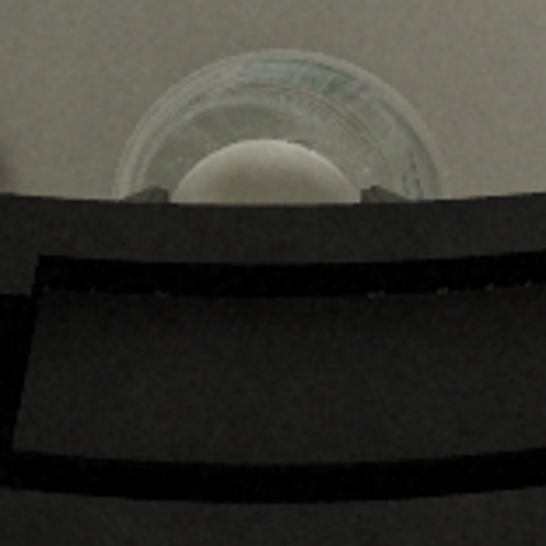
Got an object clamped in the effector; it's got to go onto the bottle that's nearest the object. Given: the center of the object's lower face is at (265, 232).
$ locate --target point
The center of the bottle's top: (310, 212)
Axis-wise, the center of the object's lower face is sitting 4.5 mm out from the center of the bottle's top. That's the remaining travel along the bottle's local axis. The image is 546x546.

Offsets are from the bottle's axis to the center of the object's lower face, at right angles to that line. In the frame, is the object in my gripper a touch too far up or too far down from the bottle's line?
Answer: down

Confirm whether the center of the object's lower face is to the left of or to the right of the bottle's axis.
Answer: Left

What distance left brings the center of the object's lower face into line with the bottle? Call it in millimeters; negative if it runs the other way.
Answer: -7.0

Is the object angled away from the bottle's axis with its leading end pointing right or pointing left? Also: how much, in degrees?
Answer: Unclear from this view: somewhere between 17° left and 20° right. I'd look again from closer, or from another side.

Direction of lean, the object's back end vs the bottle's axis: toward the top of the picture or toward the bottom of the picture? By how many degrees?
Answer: Hard to tell from this view: somewhere between 11° up and 27° down. I'd look again from closer, or from another side.

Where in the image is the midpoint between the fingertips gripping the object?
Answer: (257, 210)

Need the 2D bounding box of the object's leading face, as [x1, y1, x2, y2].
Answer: [166, 138, 364, 323]

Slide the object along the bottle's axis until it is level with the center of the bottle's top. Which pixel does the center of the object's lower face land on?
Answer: (263, 231)

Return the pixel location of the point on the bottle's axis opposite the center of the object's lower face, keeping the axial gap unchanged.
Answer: (314, 213)

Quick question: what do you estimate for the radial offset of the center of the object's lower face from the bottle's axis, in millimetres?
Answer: 7.6
